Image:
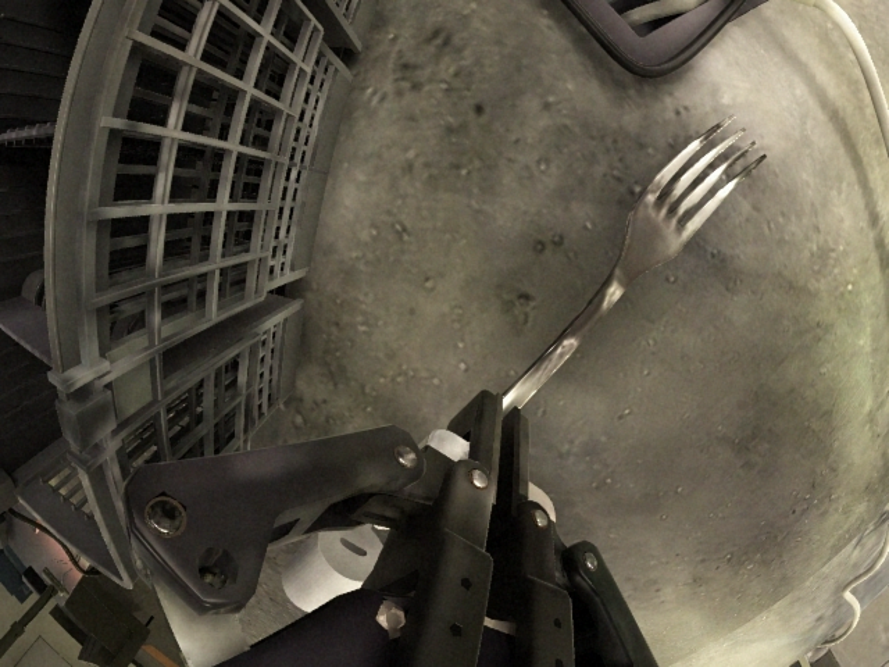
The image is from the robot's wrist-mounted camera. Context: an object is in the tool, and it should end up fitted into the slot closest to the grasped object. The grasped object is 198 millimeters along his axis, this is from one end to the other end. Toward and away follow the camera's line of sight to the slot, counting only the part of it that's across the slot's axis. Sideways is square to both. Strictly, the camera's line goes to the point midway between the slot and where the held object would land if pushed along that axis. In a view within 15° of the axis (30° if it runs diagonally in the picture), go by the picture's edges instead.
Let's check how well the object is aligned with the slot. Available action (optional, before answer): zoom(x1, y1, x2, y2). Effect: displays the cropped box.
zoom(290, 460, 430, 600)
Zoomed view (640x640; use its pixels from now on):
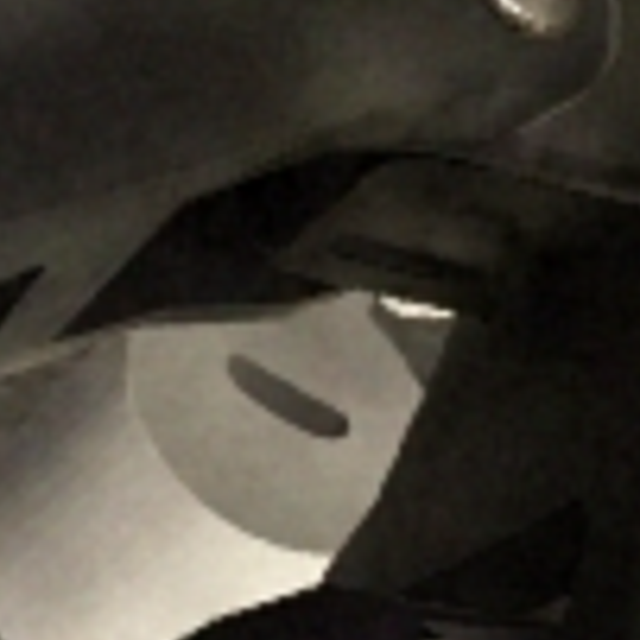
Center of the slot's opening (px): (286, 401)
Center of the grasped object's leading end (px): (393, 303)
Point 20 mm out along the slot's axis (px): (389, 306)
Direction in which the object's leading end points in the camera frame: [-0.62, 0.74, 0.28]
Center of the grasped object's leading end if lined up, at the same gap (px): (374, 320)
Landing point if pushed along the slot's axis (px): (305, 384)
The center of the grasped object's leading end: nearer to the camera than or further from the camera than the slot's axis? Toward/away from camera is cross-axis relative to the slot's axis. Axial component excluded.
Further
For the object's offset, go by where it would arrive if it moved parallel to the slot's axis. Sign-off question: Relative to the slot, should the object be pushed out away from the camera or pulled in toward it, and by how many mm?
In toward the camera, 3.6 mm
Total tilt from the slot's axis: 1 degree
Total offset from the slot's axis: 3.6 mm
